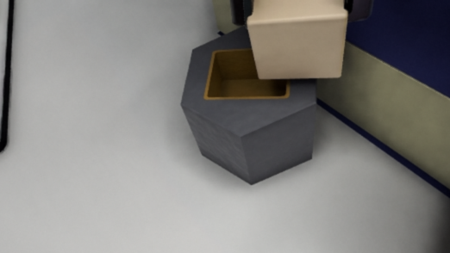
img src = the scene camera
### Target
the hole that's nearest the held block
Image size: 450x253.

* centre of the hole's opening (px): (248, 72)
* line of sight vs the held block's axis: 37.9 deg
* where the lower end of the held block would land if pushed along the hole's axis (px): (299, 65)
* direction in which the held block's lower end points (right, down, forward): [0.28, 0.40, 0.87]
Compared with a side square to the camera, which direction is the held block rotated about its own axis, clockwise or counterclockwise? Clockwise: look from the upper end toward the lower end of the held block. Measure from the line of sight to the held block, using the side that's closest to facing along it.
clockwise
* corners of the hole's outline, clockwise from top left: (215, 52), (289, 48), (286, 96), (206, 97)
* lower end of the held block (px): (299, 54)
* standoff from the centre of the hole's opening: 5.9 mm
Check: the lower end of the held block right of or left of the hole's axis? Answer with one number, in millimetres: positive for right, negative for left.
+18.6
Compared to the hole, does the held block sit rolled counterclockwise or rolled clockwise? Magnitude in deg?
0.4 deg clockwise
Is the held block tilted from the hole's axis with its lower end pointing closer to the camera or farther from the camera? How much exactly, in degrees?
5.6 deg farther
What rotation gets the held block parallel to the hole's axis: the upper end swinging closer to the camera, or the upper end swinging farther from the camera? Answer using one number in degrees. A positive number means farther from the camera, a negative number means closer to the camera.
+5.6
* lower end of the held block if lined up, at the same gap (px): (246, 61)
